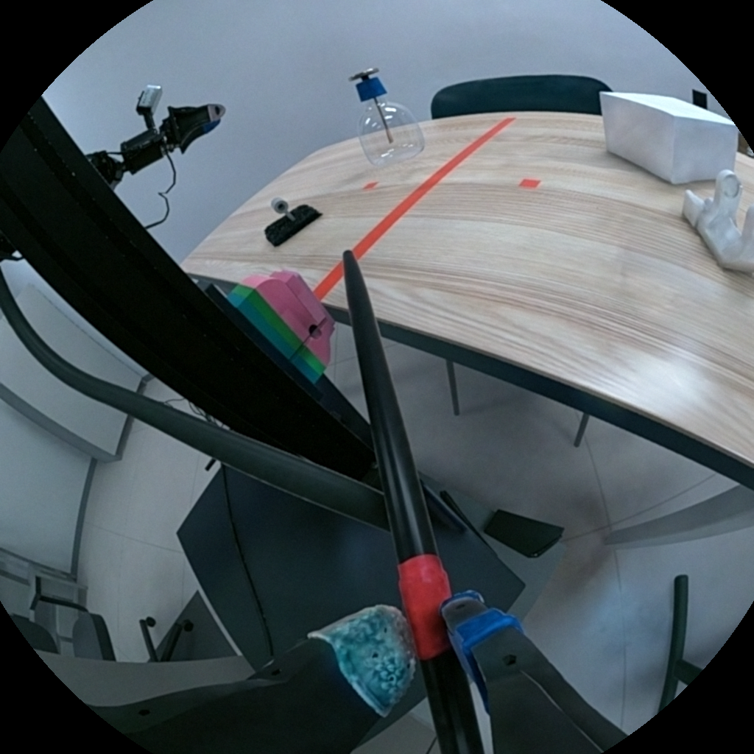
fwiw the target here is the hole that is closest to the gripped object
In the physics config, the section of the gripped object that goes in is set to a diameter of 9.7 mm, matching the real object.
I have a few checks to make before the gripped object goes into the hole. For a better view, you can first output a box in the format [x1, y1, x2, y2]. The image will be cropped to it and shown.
[250, 160, 410, 320]
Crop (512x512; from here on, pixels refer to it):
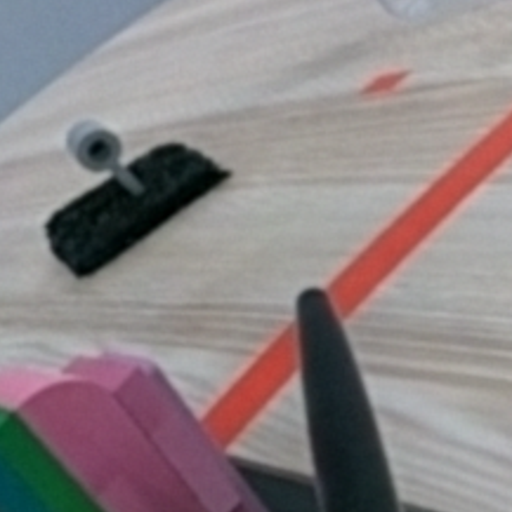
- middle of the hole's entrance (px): (99, 151)
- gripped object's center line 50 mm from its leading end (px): (343, 435)
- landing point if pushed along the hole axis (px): (108, 135)
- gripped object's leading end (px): (312, 297)
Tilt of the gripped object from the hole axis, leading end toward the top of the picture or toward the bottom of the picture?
up
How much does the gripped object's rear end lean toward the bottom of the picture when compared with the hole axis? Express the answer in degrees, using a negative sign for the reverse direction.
7
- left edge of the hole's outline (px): (87, 153)
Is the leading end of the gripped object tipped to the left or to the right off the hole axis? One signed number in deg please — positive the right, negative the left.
15
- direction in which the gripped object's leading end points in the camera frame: [-0.17, -0.76, 0.63]
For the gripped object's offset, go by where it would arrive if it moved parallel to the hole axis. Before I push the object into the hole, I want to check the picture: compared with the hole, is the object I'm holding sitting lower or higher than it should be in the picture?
higher
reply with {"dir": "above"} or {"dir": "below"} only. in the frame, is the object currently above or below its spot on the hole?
{"dir": "above"}
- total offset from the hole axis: 7.6 mm
